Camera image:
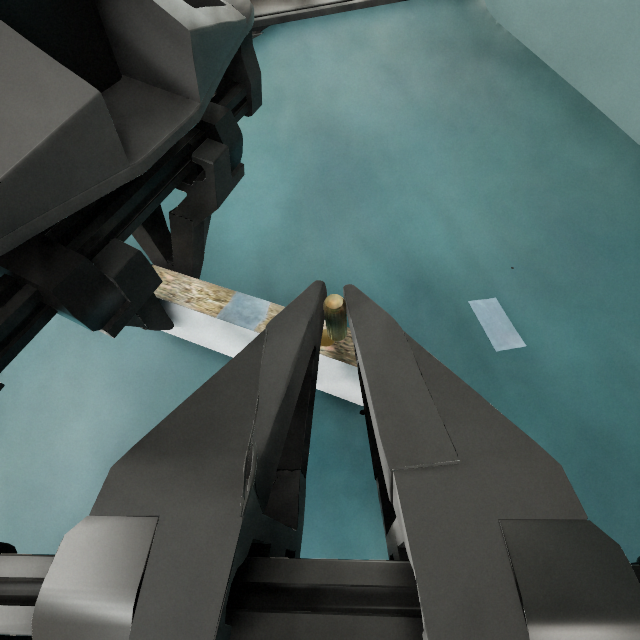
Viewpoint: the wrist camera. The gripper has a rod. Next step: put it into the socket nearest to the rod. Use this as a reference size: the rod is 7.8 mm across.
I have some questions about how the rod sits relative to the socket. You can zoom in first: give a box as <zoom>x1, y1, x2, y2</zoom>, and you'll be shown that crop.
<zoom>290, 280, 390, 380</zoom>
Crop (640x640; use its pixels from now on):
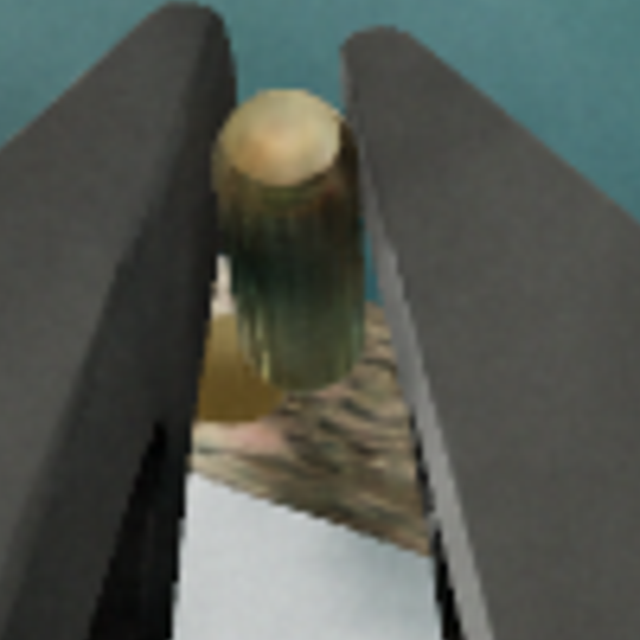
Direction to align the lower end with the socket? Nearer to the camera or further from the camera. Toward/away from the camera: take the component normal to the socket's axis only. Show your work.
Lower end at [304, 351], socket at [230, 370]
Gap along the axis ≈ 5.9 mm
Pushed straight in, it lands at [306, 393]
Its miss has a component of 29.7 px nearer to the camera
Scale that way ≈ 13.91 px/mm
Offset = 29.7 / 13.91 = 2.1 mm
Answer: Further
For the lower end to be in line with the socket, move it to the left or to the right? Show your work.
Lower end at [304, 351], socket at [230, 370]
Gap along the axis ≈ 5.9 mm
Pushed straight in, it lands at [306, 393]
Its miss has a component of 73.5 px to the right
Scale that way ≈ 15.49 px/mm
Offset = 73.5 / 15.49 = 4.7 mm
Answer: Left
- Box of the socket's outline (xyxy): [168, 315, 292, 426]
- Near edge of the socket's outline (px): [235, 426]
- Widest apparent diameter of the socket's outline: 125 px
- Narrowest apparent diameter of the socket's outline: 110 px
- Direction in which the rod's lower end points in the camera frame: [0.09, 0.50, 0.86]
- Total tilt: 1 degree
